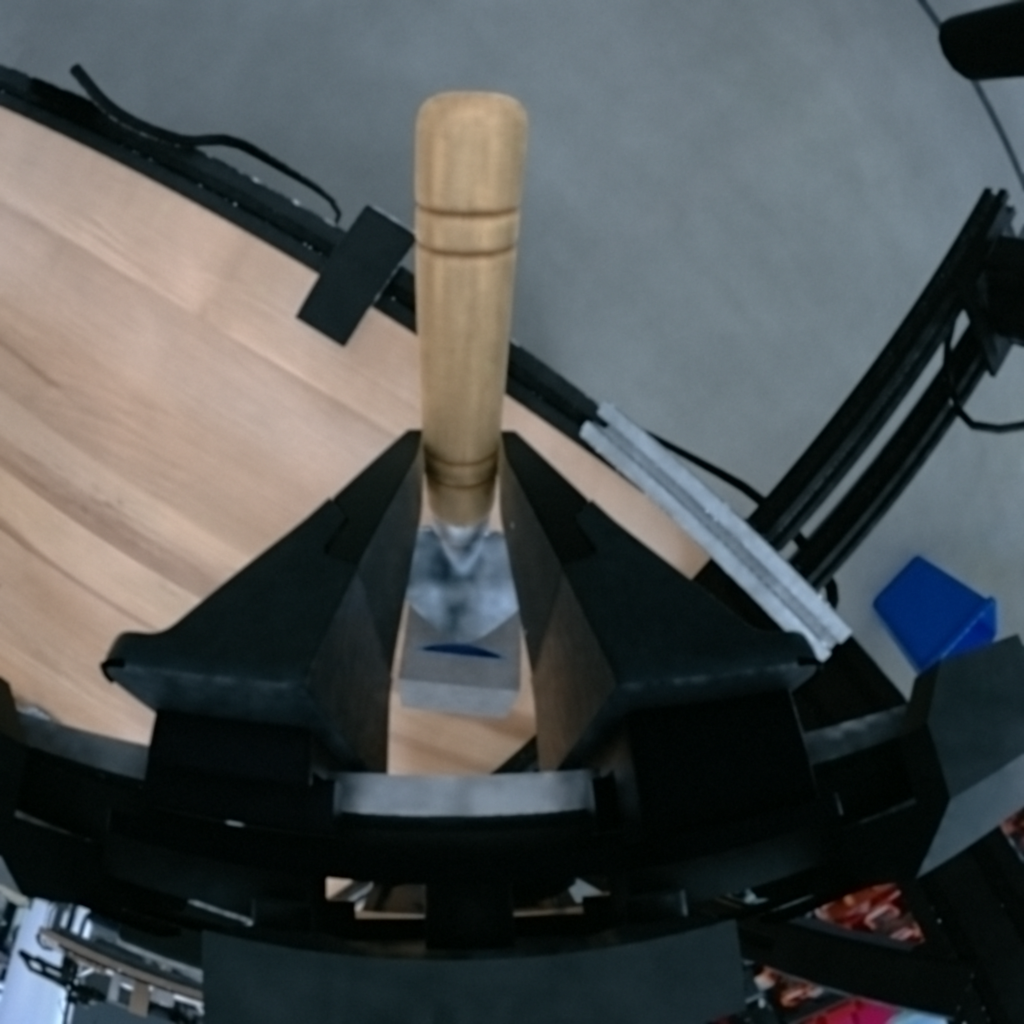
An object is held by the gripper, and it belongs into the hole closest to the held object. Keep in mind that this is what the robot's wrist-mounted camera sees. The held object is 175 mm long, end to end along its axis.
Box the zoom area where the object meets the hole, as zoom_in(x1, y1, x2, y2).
zoom_in(280, 430, 580, 730)
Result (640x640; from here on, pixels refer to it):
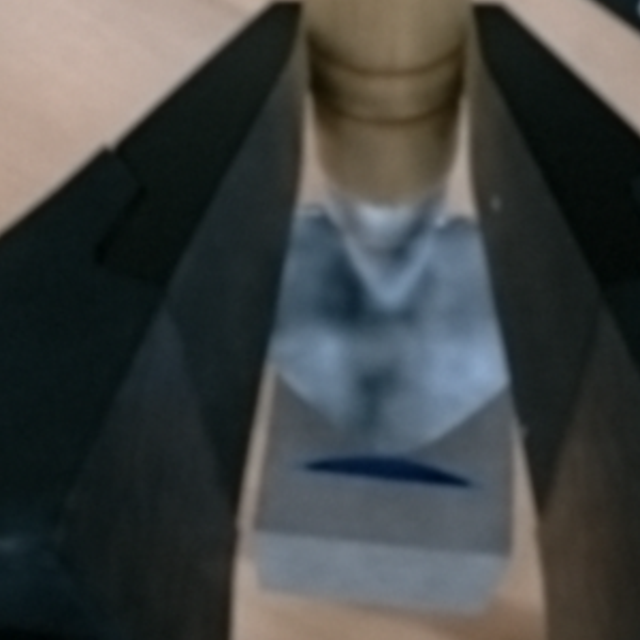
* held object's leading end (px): (391, 452)
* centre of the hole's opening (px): (388, 468)
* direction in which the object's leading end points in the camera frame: [-0.08, 0.64, 0.76]
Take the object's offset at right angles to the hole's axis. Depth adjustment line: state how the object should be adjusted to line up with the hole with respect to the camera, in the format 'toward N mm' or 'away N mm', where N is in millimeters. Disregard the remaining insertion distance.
away 3 mm
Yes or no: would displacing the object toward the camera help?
No
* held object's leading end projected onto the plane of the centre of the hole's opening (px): (384, 483)
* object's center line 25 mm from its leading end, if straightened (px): (404, 387)
